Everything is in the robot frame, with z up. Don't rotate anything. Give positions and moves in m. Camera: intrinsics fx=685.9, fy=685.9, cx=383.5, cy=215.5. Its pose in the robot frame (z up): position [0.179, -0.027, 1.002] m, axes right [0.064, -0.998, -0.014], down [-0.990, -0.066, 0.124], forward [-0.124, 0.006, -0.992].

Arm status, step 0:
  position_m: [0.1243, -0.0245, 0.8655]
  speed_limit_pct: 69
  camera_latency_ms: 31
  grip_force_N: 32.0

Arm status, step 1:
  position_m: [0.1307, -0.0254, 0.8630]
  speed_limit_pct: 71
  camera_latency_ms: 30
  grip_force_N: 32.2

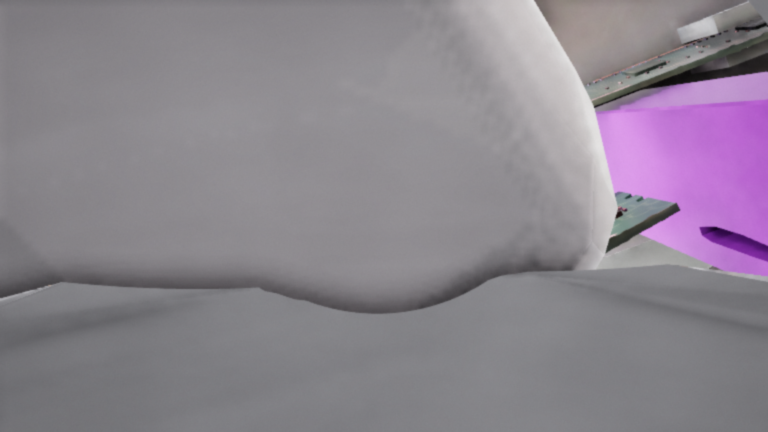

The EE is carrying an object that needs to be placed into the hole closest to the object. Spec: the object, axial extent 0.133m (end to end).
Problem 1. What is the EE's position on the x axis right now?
0.1307 m

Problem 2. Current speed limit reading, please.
71%

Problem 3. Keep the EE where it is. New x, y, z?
[0.1307, -0.0254, 0.8630]

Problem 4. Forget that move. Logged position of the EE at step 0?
[0.1243, -0.0245, 0.8655]

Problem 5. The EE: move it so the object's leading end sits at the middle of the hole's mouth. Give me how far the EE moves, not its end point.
[-0.0069, -0.0163, 0.0073]
